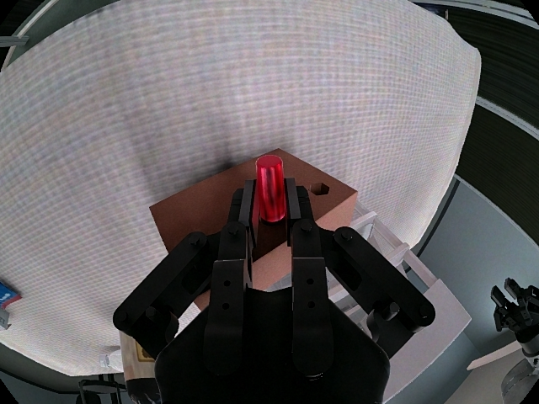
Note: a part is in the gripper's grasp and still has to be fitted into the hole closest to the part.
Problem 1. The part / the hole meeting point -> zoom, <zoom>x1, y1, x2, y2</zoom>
<zoom>200, 140, 310, 250</zoom>
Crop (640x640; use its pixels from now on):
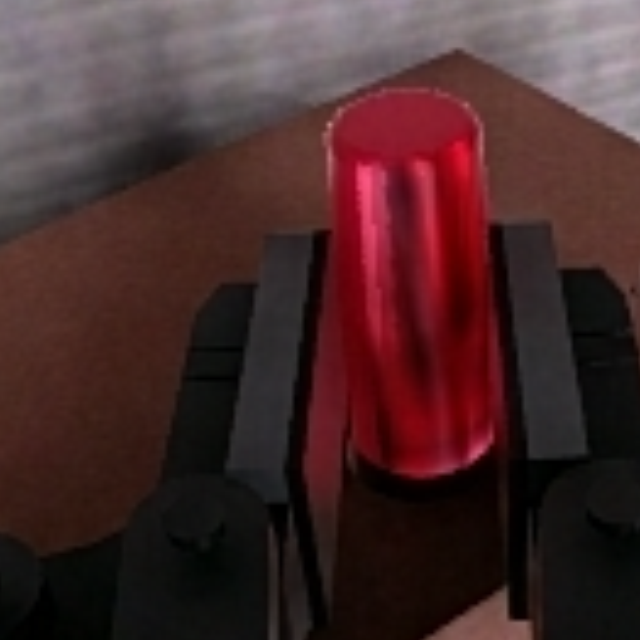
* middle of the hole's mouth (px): x=423, y=446
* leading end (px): x=424, y=425
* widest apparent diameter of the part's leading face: 143 px
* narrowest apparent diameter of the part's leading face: 99 px
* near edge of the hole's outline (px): x=427, y=501
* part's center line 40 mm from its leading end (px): x=403, y=132
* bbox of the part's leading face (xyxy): [352, 377, 495, 477]
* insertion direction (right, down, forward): [0.07, 0.76, 0.65]
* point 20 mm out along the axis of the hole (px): x=412, y=312
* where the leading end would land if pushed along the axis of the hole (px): x=424, y=432
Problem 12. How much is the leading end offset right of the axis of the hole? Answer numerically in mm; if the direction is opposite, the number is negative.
0.3
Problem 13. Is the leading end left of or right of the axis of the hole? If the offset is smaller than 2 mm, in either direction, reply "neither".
neither
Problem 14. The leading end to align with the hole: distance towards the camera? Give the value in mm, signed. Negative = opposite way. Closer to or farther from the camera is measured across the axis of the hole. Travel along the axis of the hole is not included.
2.3
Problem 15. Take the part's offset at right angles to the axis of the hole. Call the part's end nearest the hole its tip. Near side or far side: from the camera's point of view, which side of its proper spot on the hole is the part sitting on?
Far side
